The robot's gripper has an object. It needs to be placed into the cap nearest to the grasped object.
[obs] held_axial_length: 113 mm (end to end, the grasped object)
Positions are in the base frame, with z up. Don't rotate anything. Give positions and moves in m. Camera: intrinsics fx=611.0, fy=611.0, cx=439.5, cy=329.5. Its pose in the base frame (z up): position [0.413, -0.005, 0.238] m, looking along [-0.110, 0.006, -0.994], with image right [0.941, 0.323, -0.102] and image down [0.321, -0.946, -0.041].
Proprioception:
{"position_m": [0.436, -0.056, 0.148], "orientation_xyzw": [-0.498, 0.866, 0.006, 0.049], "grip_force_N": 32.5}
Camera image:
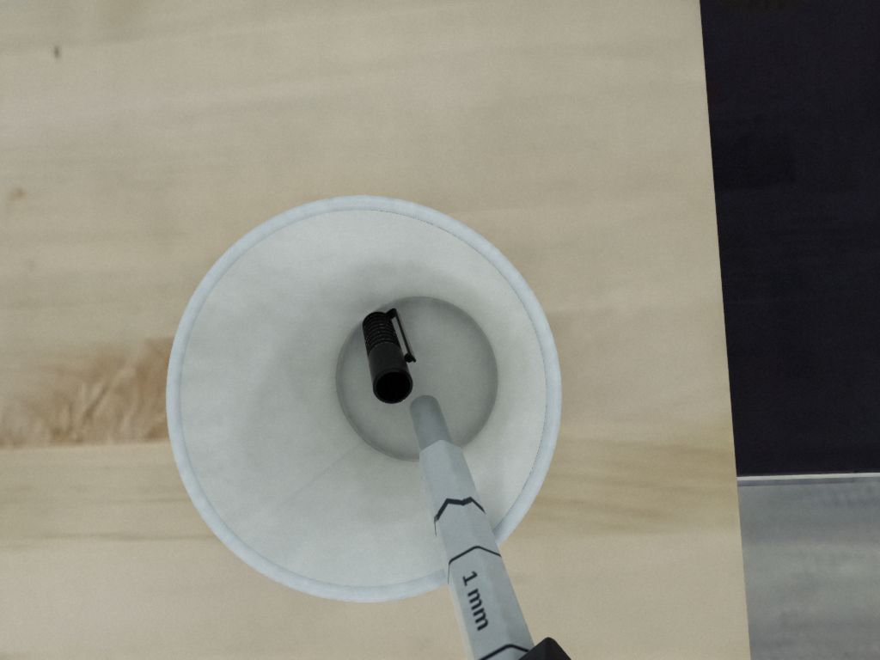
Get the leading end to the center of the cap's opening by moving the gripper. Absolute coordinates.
[0.424, -0.054, 0.139]
